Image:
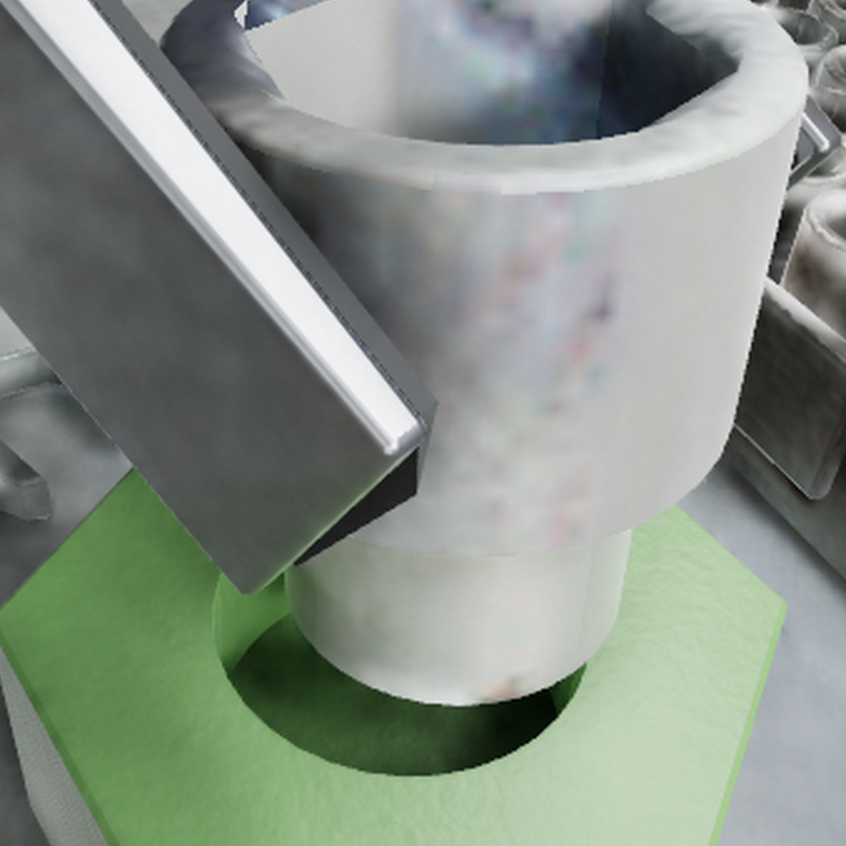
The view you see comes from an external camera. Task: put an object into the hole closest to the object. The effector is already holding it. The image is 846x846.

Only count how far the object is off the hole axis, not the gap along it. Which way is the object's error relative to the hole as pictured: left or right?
Right
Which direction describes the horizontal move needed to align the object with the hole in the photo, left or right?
Left
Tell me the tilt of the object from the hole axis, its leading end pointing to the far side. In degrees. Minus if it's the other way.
-3
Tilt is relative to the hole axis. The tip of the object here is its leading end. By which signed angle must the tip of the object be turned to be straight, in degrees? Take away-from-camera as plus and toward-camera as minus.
+3°
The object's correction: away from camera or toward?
Toward the camera.
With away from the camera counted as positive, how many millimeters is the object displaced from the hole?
4 mm
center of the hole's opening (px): (403, 608)
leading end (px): (452, 575)
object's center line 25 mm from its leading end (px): (461, 403)
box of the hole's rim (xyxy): [213, 475, 590, 776]
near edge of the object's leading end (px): (436, 709)
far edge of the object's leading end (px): (465, 468)
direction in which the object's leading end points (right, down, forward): [-0.02, 0.79, 0.61]
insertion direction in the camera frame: [-0.08, 0.75, 0.66]
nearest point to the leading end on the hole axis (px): (404, 595)
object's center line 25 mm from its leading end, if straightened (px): (476, 414)
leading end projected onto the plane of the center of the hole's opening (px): (450, 588)
